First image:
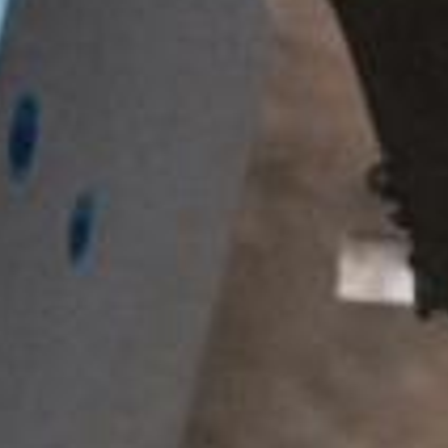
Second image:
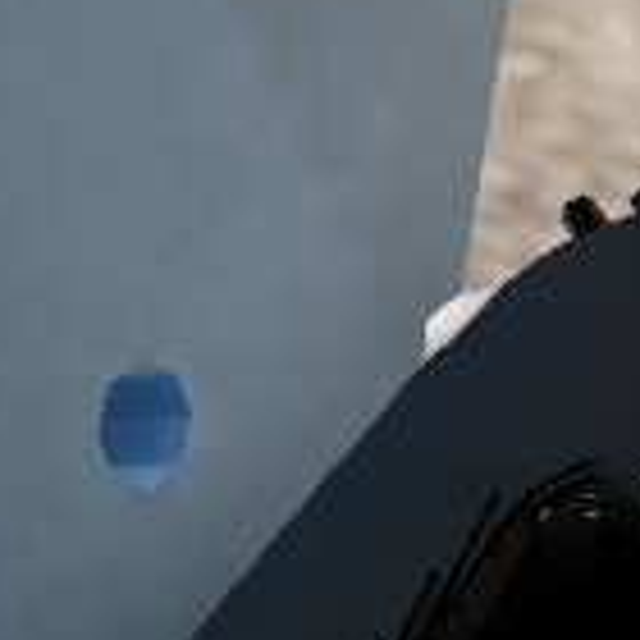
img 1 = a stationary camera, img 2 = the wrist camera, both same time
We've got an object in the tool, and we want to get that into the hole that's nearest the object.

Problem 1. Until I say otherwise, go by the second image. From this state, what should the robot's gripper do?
Swing the object's rear end 6.0° toward the bottom of the picture and 5.9° to the far side, pivoting on its leading end. Shift the object 2.1 mm toward the bottom of the picture and 0.7 mm to the far side. Then slide it straight in.
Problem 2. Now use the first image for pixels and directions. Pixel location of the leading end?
[338, 263]
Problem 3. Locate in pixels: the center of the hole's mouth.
[81, 225]
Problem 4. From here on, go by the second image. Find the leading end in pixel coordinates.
[457, 357]
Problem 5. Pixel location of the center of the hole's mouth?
[146, 425]
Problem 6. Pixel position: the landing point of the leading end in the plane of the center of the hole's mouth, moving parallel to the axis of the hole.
[134, 375]
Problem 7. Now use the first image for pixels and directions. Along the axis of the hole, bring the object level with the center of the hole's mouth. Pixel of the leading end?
[90, 214]
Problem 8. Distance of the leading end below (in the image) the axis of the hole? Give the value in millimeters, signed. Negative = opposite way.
-0.8
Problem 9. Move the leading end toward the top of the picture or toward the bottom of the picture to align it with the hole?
down
